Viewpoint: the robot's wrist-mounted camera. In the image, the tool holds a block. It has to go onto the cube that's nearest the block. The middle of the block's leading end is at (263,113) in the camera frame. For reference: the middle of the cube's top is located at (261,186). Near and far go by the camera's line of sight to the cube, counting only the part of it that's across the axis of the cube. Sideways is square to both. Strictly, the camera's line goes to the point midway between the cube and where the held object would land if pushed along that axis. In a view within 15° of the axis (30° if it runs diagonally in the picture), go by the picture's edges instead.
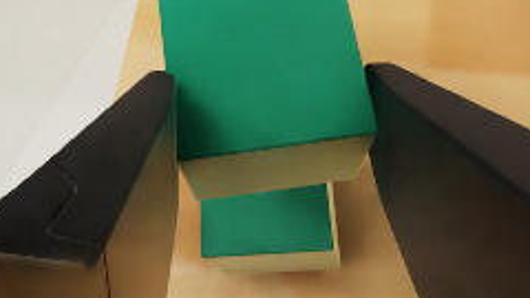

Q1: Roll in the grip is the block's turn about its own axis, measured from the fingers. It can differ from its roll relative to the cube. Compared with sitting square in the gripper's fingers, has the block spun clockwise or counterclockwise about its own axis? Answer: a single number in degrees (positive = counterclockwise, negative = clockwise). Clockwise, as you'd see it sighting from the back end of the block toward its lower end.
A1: 5
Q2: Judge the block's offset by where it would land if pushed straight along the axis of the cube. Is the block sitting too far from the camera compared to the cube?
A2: Yes
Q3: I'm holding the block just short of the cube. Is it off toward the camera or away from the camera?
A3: It's off away from the camera.
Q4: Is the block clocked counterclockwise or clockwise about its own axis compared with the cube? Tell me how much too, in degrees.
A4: Counterclockwise, 6°
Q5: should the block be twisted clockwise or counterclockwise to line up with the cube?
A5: clockwise
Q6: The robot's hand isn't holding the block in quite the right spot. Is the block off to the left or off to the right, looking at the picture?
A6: It's off to the right.
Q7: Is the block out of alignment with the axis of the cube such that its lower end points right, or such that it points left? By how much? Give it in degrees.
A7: Left, 6°
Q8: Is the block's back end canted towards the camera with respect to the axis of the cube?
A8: Yes
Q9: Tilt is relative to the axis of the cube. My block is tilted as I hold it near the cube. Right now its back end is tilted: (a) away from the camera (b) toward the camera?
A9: b
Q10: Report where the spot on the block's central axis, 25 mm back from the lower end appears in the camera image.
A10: (260,63)
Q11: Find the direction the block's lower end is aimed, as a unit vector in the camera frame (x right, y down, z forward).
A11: [0.09, 0.43, 0.90]
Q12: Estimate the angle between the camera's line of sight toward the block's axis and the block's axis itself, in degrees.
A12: 18°
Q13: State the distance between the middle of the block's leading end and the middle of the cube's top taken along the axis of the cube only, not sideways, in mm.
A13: 33.0 mm
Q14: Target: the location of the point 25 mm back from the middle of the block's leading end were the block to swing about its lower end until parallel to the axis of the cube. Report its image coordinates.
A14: (239,60)
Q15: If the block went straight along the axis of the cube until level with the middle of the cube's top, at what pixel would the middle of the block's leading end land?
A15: (284,161)
